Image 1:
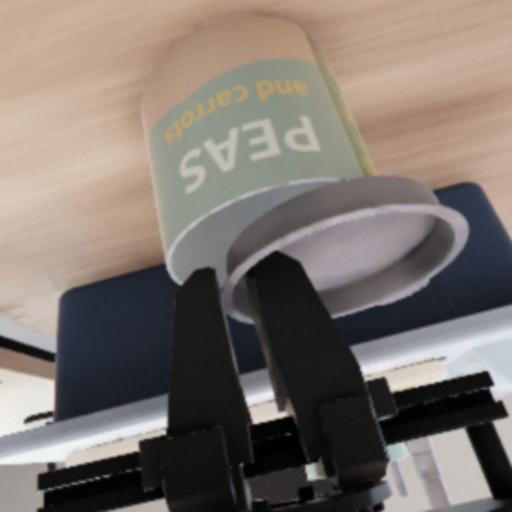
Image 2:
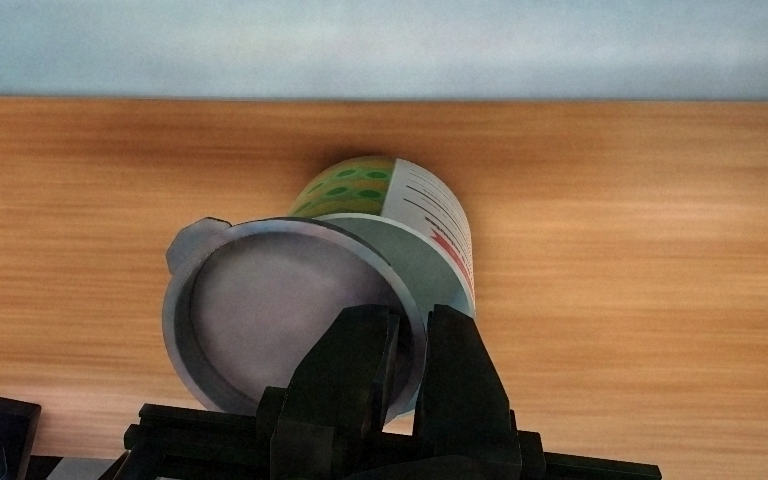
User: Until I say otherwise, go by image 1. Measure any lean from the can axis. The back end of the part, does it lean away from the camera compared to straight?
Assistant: No
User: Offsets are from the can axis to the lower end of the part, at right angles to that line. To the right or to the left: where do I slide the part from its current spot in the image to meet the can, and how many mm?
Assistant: To the left, 13.6 mm
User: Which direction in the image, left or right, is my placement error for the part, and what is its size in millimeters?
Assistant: Right, 13.6 mm
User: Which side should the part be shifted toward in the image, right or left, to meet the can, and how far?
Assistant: Left, 13.6 mm
